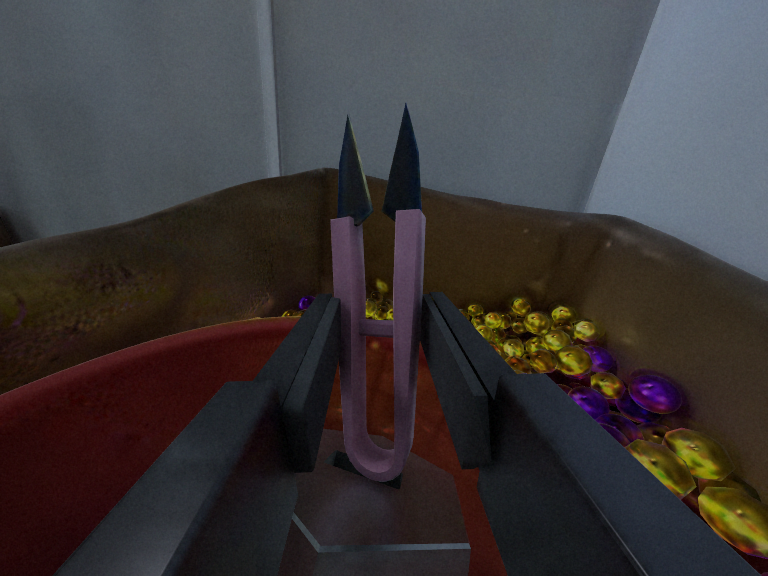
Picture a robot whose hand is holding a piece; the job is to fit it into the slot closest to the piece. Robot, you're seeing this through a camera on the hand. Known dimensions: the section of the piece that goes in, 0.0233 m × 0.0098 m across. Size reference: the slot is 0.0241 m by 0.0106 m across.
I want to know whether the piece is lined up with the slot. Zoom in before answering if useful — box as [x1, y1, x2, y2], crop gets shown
[190, 156, 610, 576]
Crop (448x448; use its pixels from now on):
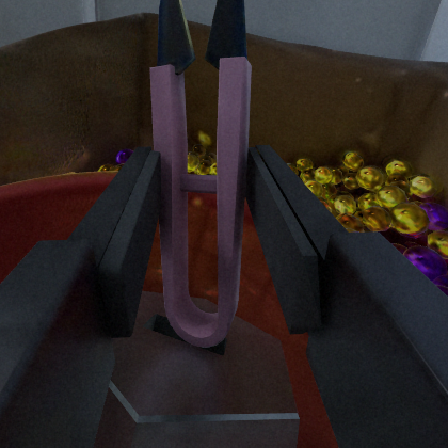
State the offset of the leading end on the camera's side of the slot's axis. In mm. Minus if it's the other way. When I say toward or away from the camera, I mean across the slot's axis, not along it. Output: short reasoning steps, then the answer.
Leading end at (202, 334), slot at (186, 332)
Gap along the axis ≈ 1.8 mm
Pushed straight in, it lands at (200, 341)
Its miss has a component of 4.8 px toward the camera
Scale that way ≈ 1.7 px/mm
Offset = 4.8 / 1.7 = 2.8 mm
Final answer: 2.8
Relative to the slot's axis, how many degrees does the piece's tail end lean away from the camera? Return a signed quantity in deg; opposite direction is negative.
-16
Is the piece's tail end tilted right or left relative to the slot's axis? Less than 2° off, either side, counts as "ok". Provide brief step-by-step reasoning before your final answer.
Leading end at (202, 334)
50 mm back along its center line: (200, 160)
If it were straight, that would be at (235, 165)
The difference has a component of 33.7 px left
At about 3.23 px/mm, that's 33.7 / 3.23 = 10.4 mm
Its tail end leans asin(10.4 / 50) = 12° that way, so its leading end points right
Final answer: Left
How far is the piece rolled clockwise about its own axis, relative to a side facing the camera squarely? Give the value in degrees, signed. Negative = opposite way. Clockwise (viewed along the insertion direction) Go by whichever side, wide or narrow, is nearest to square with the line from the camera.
22
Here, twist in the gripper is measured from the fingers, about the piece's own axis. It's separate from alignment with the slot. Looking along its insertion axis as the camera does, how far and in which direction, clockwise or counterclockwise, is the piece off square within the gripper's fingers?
It's 22° clockwise off square in the fingers.
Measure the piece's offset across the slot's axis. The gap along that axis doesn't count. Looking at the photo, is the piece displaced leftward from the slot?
No
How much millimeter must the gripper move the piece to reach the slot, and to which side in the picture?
4.7 mm to the left
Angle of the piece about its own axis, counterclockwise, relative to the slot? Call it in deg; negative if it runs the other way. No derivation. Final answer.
-9
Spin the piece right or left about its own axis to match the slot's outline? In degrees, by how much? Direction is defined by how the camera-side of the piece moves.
Right, 9°
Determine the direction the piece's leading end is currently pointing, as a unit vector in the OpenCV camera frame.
[0.01, 1.00, 0.01]
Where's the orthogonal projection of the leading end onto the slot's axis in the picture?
(187, 325)
